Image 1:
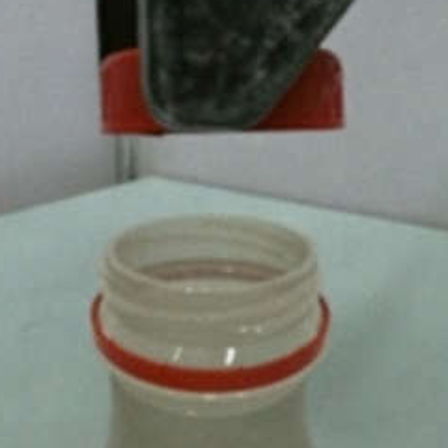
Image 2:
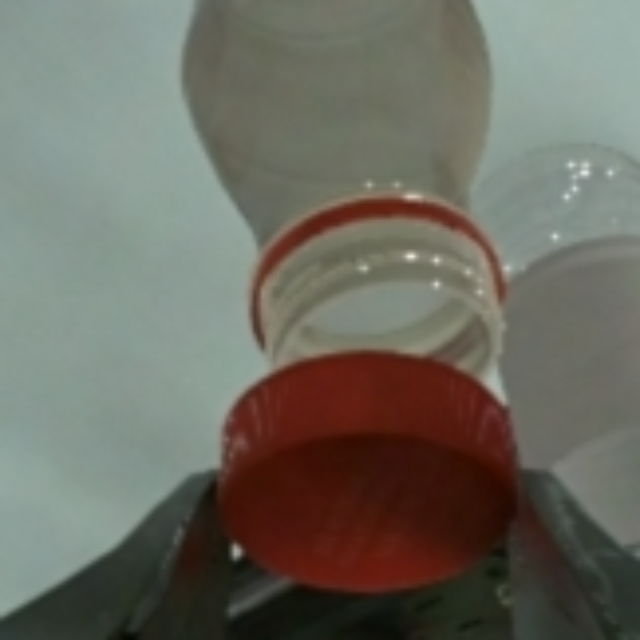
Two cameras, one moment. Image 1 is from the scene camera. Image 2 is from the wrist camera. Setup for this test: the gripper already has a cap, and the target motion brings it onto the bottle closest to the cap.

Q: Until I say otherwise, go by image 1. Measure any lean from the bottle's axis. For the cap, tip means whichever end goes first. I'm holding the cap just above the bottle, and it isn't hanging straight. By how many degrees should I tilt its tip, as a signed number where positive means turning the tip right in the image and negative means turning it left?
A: -2°
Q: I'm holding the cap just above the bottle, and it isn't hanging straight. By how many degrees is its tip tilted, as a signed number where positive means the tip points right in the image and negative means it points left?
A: 2°
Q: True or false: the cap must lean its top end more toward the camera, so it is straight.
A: True
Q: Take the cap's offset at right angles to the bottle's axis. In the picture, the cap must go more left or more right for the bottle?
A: More left
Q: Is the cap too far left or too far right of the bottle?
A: right
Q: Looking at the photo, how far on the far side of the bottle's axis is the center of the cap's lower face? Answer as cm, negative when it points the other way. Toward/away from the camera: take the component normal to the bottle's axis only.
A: +0.63
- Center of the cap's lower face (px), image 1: (222, 130)
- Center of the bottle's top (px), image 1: (211, 244)
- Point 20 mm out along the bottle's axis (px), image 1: (212, 119)
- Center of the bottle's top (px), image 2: (388, 362)
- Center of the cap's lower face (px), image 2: (367, 447)
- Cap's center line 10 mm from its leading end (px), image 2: (368, 509)
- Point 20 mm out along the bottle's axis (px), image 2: (409, 472)
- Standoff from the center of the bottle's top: 1.75 cm
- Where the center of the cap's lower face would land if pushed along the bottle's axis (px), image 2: (351, 351)
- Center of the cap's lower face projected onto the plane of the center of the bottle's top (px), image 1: (221, 231)
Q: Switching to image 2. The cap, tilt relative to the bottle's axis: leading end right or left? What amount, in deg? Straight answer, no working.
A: Right, 7°
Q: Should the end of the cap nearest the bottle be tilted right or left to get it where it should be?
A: left
